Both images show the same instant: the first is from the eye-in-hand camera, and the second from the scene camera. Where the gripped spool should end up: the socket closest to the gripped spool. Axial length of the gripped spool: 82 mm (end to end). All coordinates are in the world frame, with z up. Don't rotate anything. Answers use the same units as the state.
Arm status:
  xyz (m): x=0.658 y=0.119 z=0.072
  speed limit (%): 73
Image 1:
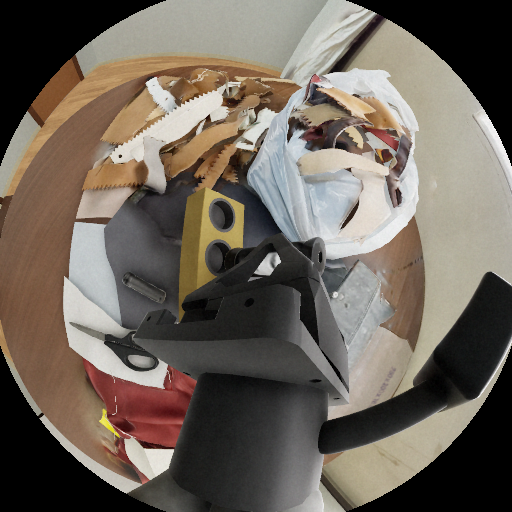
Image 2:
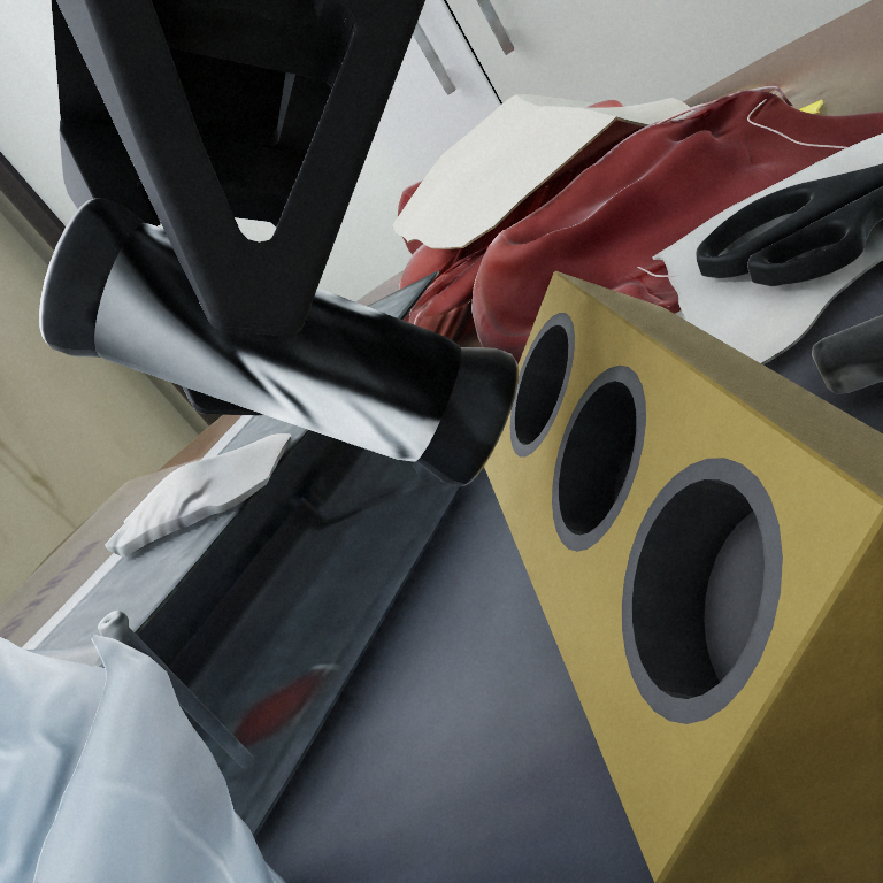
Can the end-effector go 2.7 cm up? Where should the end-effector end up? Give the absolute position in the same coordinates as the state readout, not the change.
x=0.658 y=0.119 z=0.099
